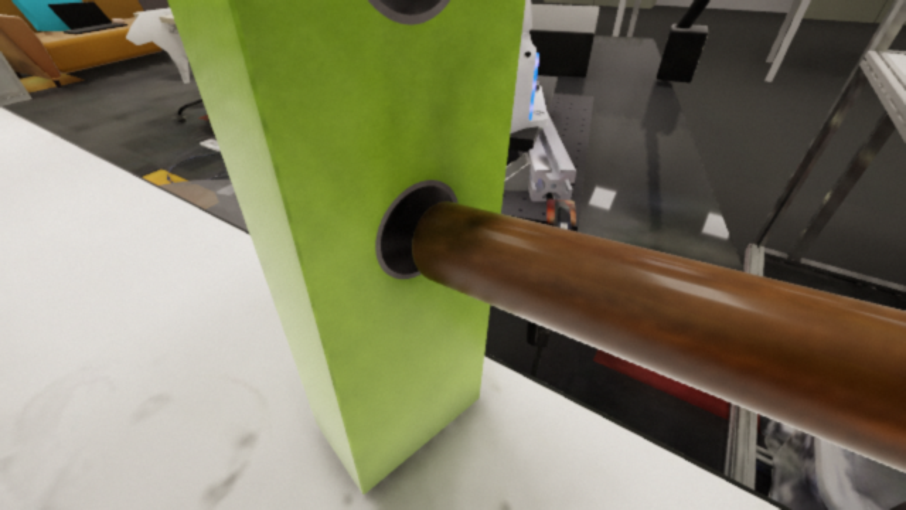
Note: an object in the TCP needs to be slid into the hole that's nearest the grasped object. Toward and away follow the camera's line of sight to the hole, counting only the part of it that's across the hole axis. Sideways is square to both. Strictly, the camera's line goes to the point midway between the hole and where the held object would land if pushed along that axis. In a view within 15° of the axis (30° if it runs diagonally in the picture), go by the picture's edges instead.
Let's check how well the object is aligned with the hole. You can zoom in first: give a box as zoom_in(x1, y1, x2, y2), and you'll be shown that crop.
zoom_in(320, 50, 740, 470)
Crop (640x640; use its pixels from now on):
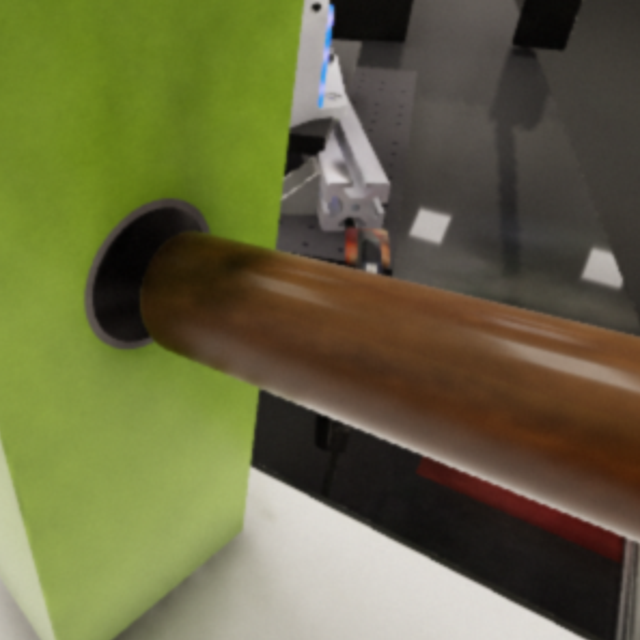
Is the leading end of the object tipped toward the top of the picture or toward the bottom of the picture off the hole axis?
Down
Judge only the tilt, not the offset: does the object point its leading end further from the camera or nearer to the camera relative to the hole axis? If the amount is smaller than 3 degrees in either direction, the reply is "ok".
Further
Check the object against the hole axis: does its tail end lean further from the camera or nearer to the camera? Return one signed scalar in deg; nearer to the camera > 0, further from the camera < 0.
6
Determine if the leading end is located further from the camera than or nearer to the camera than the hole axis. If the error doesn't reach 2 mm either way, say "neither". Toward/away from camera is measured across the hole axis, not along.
neither
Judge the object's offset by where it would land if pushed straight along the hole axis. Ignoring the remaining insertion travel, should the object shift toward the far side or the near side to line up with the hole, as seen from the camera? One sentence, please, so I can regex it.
It should shift toward the near side.
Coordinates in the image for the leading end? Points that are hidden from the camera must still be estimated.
(175, 288)
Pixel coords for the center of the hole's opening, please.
(152, 277)
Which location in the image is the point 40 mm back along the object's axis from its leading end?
(468, 385)
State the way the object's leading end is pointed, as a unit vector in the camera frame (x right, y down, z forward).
[-0.72, -0.25, 0.64]
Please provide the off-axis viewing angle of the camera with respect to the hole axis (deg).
49 degrees
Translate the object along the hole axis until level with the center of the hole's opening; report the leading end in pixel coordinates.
(160, 278)
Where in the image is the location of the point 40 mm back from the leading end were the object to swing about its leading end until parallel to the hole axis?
(436, 468)
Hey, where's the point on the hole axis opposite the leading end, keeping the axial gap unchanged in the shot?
(167, 288)
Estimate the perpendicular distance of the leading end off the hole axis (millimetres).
1.5 mm
